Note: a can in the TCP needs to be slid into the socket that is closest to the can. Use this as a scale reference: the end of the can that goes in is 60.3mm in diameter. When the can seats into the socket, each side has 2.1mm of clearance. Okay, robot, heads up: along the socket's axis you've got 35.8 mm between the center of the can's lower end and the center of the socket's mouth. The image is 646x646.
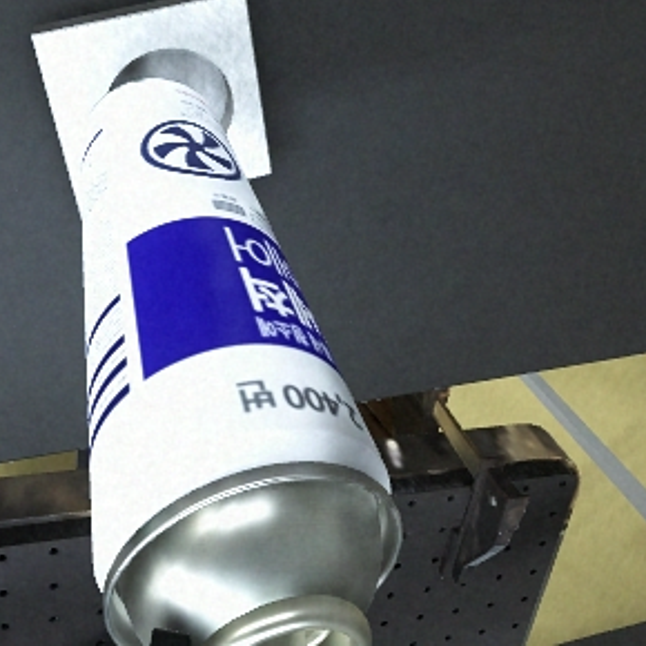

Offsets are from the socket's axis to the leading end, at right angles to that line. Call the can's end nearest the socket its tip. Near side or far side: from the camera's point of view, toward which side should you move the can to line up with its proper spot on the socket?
Far side
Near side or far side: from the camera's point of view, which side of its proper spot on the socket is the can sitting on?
Near side
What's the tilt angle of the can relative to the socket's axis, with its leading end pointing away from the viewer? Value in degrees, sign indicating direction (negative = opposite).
-6
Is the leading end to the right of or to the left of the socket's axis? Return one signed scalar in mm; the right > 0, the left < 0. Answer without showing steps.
-12.4
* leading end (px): (150, 138)
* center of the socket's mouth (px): (169, 111)
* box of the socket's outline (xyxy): [103, 48, 232, 170]
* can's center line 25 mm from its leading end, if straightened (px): (157, 163)
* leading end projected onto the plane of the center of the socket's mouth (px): (142, 109)
